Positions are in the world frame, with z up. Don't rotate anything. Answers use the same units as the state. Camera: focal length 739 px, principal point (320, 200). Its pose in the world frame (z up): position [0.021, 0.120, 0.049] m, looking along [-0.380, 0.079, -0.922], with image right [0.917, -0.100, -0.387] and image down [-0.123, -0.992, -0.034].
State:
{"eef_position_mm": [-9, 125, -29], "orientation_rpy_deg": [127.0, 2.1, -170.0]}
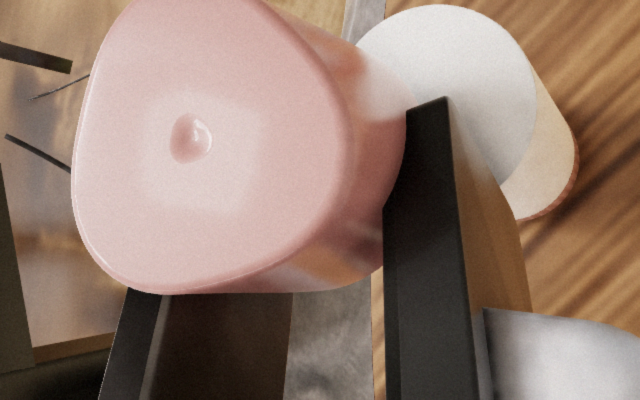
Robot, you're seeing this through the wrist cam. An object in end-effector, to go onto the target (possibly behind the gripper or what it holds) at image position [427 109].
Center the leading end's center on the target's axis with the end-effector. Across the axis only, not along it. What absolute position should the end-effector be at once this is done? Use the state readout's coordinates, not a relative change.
[1, 132, -29]
